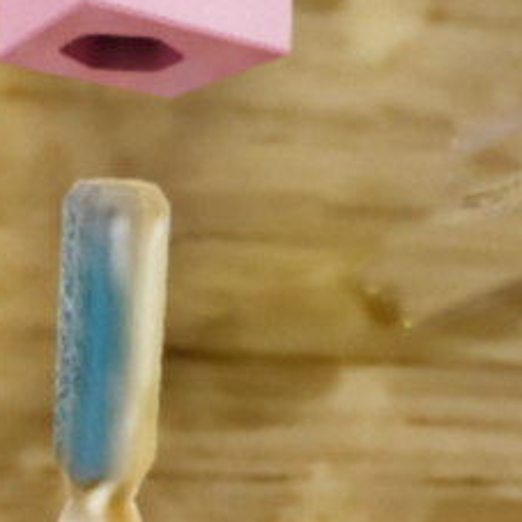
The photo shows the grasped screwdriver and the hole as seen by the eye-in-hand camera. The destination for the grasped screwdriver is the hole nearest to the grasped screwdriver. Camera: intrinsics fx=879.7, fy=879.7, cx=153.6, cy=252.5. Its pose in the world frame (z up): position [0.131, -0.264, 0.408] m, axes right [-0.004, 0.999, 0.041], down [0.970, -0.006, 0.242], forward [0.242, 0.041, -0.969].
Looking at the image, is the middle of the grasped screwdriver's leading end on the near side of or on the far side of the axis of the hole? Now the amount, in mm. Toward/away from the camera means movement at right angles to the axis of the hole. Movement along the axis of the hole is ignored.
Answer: far side, 4.1 mm
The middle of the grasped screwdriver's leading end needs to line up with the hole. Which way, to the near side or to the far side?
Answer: near side
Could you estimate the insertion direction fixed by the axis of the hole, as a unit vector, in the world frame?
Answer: [-0.95, 0.06, -0.32]
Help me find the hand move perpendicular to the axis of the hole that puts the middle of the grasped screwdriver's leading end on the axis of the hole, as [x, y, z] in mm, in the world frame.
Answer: [-1.3, -0.3, 3.8]
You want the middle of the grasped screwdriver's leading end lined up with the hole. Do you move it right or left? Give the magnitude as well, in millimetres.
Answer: left, 0.3 mm
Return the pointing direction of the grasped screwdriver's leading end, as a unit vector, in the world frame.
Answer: [-1.00, 0.06, -0.06]
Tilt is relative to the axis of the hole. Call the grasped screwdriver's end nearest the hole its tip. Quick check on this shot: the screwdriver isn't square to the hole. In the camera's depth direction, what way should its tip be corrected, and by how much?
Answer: Away from the camera, 15.1°
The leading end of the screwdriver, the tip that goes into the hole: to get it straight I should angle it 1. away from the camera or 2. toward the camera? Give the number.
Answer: 1
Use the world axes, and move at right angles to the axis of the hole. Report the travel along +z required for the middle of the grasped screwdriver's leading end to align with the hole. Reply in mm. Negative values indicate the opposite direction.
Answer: 3.8
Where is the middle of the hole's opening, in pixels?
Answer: (122, 54)
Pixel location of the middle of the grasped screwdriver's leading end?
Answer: (118, 179)
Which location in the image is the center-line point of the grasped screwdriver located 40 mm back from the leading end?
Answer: (103, 471)
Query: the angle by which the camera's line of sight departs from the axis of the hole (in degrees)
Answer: 72.6°
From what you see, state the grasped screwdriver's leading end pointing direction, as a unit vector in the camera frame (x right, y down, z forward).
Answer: [0.06, -0.98, -0.18]
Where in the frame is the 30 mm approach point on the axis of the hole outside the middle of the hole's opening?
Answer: (109, 294)
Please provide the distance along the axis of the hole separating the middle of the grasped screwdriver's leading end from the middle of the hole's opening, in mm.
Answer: 15.1 mm
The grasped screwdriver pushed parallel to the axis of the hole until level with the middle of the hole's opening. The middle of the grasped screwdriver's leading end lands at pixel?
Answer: (124, 64)
